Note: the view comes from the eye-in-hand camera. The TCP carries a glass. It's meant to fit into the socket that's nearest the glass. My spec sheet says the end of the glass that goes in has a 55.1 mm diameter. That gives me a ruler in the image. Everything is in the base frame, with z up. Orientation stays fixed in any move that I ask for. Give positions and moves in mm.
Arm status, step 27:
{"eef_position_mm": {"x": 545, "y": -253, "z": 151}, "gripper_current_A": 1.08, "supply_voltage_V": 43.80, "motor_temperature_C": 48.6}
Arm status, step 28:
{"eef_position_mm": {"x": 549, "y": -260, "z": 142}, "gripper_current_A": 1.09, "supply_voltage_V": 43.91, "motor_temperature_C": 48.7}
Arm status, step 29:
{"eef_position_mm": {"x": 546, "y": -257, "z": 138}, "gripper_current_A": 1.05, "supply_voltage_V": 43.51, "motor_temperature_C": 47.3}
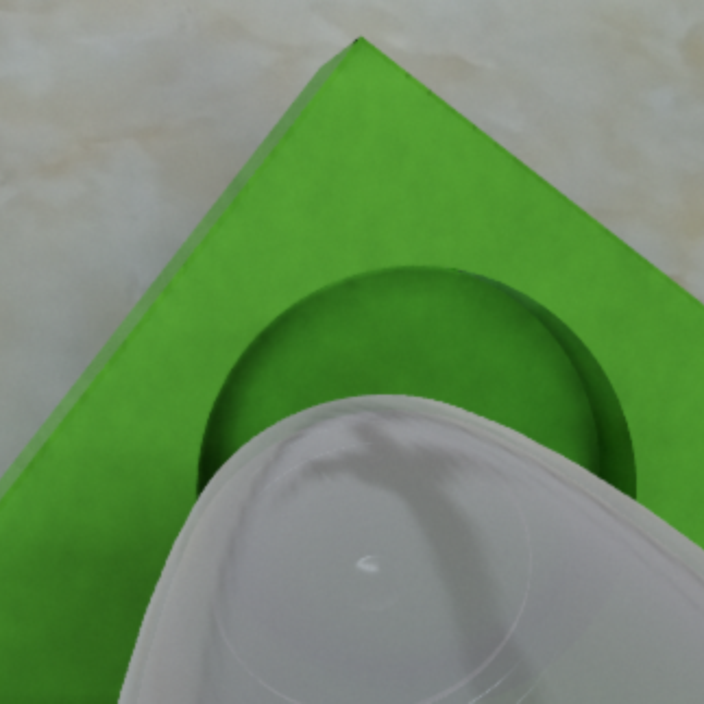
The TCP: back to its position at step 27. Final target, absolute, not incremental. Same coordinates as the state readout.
{"x": 545, "y": -253, "z": 151}
